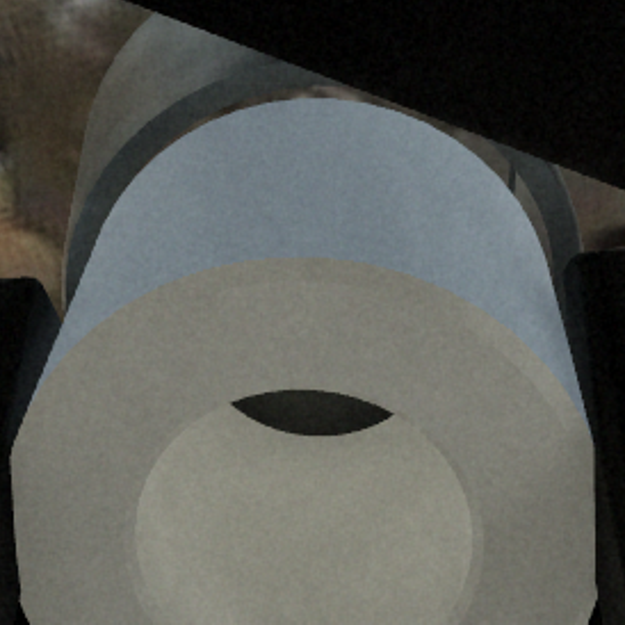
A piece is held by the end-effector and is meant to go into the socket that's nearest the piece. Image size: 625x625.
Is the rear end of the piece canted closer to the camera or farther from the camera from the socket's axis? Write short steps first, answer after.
Leading end at [318, 315]
30 mm back along its center line: [304, 527]
If it were straight, that would be at [342, 576]
The difference has a component of 49.9 px closer to the camera
At about 13.69 px/mm, that's 49.9 / 13.69 = 3.6 mm
Its rear end leans asin(3.6 / 30) = 7° that way, so its leading end points farther from the camera
So: Closer

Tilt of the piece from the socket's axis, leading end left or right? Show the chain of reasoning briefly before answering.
Leading end at [318, 315]
30 mm back along its center line: [304, 527]
If it were straight, that would be at [342, 576]
The difference has a component of 33.4 px left
At about 17.2 px/mm, that's 33.4 / 17.2 = 1.9 mm
Its rear end leans asin(1.9 / 30) = 4° that way, so its leading end points right
So: Right

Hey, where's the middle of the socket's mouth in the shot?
[324, 298]

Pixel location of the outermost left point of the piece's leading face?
[90, 331]

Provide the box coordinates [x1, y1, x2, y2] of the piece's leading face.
[88, 93, 549, 515]

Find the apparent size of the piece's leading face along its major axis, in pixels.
462 px

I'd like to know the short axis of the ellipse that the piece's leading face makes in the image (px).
420 px

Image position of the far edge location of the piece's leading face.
[336, 516]

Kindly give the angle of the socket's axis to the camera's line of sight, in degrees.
30°

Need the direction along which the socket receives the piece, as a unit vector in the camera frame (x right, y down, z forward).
[-0.03, -0.46, 0.89]

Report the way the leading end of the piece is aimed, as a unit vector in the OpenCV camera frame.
[0.04, -0.35, 0.93]

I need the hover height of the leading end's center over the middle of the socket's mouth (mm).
2.7 mm
